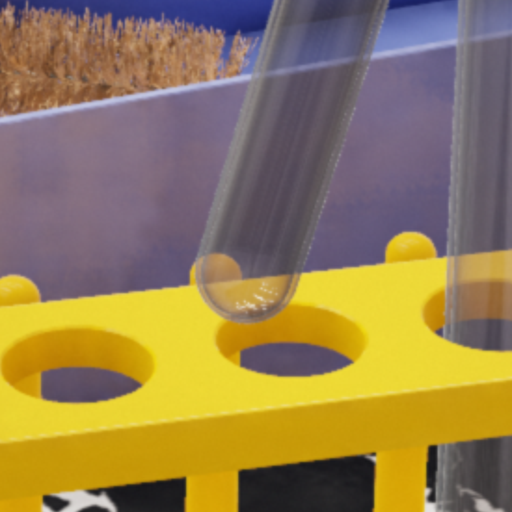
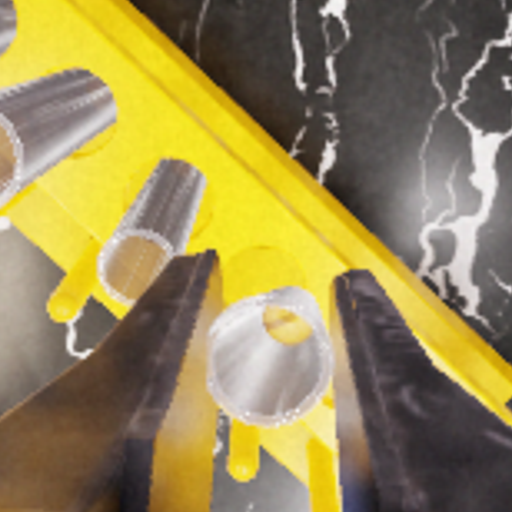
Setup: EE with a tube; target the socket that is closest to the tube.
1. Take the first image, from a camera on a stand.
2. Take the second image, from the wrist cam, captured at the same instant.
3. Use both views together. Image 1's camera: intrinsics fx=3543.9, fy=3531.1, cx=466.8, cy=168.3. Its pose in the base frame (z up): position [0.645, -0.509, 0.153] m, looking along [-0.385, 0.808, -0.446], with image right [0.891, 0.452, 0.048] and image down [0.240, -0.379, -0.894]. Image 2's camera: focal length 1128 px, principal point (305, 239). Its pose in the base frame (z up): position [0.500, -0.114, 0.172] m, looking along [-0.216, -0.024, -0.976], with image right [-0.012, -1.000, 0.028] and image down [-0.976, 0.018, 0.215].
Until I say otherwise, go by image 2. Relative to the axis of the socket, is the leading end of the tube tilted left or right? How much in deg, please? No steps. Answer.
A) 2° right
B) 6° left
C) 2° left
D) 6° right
A
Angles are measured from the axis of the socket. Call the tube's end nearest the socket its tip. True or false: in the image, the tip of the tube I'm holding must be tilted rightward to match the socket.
False
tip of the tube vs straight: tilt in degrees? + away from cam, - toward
+14°
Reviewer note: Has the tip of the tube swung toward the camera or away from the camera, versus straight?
The tip has swung 14° away from the camera.
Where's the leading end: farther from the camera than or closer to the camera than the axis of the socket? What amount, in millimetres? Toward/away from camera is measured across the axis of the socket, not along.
5.6 mm farther
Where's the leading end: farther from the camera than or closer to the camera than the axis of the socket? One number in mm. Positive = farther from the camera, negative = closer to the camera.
5.6
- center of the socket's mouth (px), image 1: (291, 338)
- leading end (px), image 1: (234, 312)
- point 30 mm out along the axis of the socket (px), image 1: (296, 156)
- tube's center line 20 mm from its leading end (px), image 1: (269, 201)
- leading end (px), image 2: (290, 316)
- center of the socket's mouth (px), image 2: (262, 288)
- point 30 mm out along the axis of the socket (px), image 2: (260, 322)
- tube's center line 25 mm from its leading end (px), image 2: (288, 320)
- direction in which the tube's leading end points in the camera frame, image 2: [0.00, 0.03, 1.00]
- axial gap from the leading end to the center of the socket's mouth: 5.9 mm
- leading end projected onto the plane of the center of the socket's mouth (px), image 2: (289, 309)
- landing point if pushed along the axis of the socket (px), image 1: (233, 348)
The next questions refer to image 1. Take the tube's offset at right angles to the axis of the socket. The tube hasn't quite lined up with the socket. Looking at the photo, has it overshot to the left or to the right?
It has overshot to the left.
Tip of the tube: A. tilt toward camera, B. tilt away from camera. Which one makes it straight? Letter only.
A
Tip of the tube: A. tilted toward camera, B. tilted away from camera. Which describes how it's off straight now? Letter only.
B
